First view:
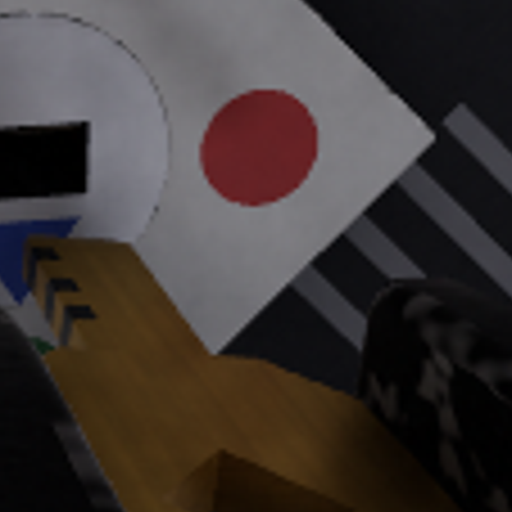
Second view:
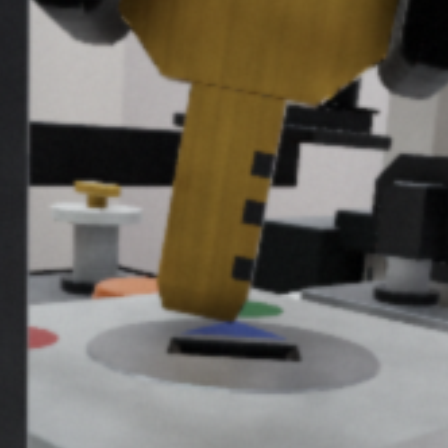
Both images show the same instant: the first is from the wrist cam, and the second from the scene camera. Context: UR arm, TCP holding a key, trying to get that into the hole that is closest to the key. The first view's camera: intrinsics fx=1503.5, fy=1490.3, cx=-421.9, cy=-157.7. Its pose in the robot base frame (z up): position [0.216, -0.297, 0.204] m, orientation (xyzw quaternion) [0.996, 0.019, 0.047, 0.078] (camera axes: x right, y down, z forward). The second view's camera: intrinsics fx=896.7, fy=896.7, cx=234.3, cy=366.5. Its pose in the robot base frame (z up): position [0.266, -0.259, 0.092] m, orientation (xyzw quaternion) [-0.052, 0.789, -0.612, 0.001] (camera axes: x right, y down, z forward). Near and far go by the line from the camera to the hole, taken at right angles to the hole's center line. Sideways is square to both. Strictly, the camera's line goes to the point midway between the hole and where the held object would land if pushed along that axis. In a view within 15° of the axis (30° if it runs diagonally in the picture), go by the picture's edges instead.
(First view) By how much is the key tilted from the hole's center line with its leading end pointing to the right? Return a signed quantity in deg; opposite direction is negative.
6
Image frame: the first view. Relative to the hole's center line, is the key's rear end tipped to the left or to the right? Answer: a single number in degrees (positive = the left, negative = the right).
6
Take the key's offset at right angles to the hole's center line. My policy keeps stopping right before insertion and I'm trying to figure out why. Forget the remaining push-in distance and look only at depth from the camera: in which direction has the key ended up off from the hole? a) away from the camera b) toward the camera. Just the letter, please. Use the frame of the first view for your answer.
a
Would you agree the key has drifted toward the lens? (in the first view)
No
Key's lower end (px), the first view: (67, 245)
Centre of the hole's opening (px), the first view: (20, 162)
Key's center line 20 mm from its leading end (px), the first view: (135, 353)
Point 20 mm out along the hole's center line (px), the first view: (112, 250)
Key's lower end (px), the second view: (198, 315)
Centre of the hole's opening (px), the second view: (234, 349)
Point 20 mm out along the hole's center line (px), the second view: (246, 148)
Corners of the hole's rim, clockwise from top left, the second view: (177, 339), (291, 345), (294, 359), (173, 352)
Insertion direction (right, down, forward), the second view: [-0.06, 0.97, 0.25]
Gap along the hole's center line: 1.6 mm
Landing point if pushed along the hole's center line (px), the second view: (197, 330)
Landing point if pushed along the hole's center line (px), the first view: (60, 238)
